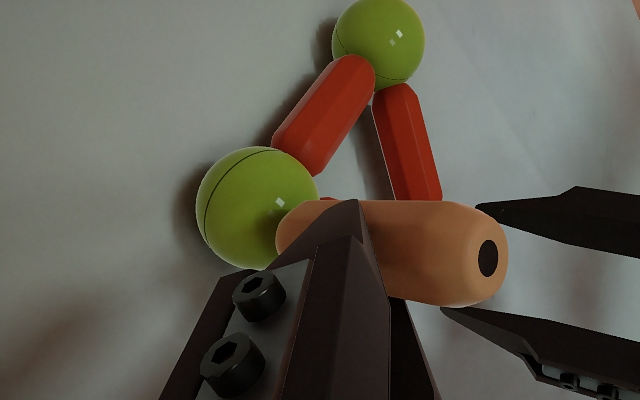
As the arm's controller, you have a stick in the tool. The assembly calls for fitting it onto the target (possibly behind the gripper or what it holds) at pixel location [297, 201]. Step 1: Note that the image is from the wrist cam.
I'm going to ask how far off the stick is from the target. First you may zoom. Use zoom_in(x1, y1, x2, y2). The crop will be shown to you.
zoom_in(200, 20, 580, 400)
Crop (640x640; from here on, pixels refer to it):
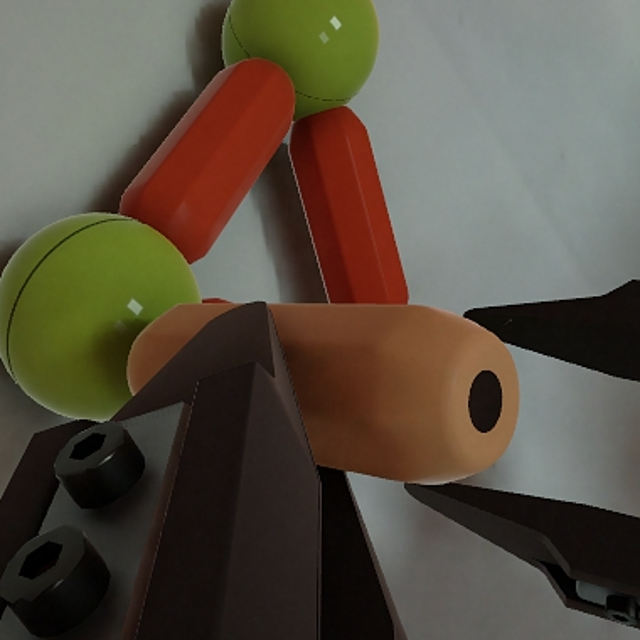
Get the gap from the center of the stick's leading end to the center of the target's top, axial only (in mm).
4.0
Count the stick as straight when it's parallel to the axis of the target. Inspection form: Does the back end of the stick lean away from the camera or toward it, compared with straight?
The back end leans 2° toward the camera.
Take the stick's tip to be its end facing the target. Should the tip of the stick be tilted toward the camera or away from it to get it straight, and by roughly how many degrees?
Toward the camera, 2°
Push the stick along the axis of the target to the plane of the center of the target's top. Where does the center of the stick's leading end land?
(144,368)
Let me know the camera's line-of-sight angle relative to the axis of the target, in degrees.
39
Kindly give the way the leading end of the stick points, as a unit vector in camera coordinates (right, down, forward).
[-0.65, 0.00, 0.76]
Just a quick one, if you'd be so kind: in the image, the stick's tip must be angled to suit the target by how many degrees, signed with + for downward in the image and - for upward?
+6°
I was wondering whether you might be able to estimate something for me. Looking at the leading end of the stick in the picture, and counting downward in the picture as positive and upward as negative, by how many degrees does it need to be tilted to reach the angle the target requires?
+6°
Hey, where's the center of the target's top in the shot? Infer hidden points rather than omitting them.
(164,306)
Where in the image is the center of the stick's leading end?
(162,367)
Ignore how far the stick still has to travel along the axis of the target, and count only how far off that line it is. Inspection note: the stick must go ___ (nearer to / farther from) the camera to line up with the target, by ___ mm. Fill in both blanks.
Farther from, 5.1 mm
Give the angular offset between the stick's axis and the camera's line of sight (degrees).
38
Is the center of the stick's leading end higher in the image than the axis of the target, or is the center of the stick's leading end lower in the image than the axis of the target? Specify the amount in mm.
8.9 mm lower
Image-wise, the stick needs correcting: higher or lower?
Higher
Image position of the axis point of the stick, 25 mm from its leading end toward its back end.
(289,380)
